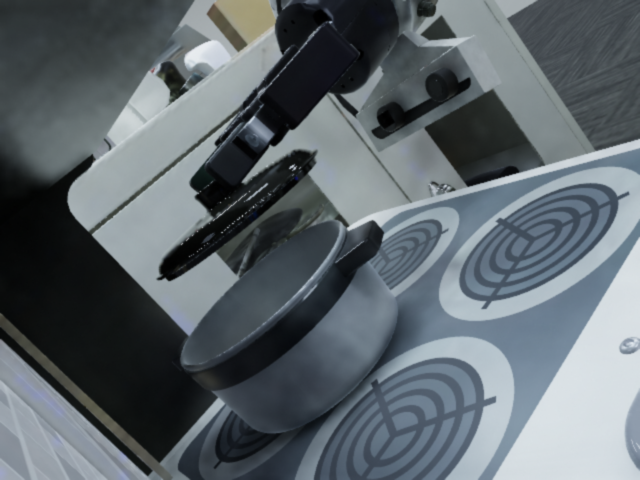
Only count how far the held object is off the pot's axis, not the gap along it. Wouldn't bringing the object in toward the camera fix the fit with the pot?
Yes
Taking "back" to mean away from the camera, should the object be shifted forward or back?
forward
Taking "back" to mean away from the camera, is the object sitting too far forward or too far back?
too far back
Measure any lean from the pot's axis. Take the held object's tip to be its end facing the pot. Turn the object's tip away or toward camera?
away
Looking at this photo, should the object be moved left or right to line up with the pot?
It should be moved left.
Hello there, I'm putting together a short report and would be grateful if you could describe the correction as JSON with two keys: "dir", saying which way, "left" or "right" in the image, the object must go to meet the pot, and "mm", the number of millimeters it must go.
{"dir": "left", "mm": 19.8}
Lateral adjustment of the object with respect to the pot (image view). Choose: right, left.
Left
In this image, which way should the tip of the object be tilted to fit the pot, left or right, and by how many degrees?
Right, 2.0 degrees
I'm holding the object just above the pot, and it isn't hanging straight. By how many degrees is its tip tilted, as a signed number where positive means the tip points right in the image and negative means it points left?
-2.0°
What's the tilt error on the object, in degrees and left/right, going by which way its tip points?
2.0° left
